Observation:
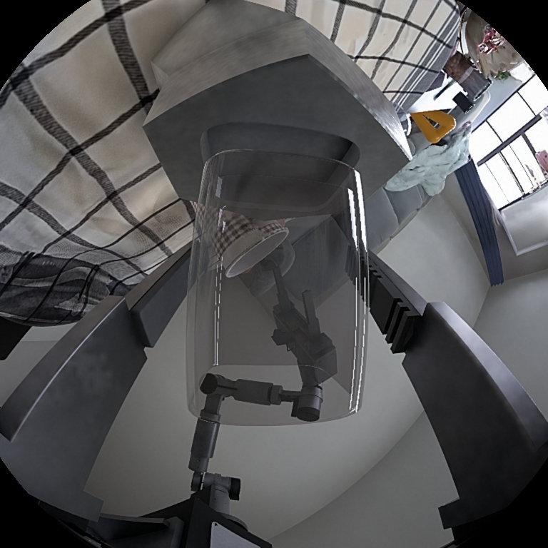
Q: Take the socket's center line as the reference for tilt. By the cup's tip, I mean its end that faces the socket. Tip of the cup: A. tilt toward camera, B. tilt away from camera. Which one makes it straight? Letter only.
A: B
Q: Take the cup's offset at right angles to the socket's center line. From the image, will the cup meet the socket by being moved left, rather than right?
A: Yes
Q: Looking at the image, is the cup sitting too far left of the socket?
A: No
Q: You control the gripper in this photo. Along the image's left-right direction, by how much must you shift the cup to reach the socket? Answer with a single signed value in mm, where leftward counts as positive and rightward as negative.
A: +1.4 mm
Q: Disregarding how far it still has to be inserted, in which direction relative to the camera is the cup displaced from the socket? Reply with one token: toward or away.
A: toward
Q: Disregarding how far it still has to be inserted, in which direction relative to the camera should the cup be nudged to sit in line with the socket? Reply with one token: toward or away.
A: away
